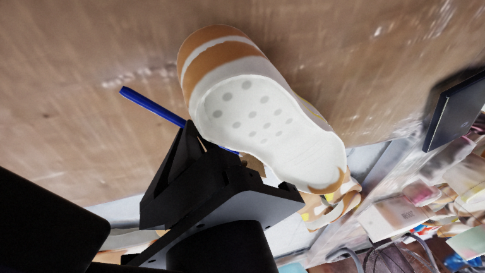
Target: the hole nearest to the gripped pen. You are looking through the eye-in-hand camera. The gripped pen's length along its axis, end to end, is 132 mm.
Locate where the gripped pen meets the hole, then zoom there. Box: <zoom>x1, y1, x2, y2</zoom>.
<zoom>200, 120, 300, 220</zoom>
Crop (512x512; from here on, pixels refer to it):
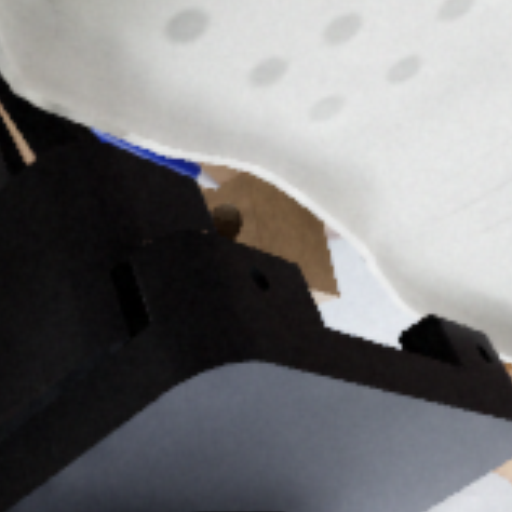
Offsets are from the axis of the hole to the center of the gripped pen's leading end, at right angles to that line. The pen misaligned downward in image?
No
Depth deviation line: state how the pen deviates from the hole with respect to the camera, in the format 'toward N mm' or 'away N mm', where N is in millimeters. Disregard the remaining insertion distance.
toward 6 mm
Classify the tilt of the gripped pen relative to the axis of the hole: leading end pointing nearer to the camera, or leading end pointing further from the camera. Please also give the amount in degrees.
14 deg nearer
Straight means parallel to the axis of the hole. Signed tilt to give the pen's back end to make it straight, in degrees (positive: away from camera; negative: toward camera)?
-14°
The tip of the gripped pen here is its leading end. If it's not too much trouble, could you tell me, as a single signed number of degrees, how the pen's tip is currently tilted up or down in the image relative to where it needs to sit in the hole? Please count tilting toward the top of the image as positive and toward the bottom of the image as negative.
-7°
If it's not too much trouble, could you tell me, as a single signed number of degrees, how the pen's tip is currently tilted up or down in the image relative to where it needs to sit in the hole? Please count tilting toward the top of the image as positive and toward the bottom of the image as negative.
-7°
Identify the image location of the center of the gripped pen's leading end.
(217, 186)
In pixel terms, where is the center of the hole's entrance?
(224, 224)
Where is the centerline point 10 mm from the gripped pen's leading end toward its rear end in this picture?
(186, 169)
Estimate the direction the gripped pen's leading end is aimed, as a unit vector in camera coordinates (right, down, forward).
[0.67, 0.43, 0.61]
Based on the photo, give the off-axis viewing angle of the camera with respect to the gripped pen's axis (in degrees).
49
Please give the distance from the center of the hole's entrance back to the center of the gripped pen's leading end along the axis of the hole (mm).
16
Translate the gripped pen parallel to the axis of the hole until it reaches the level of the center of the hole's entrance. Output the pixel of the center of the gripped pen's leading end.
(253, 199)
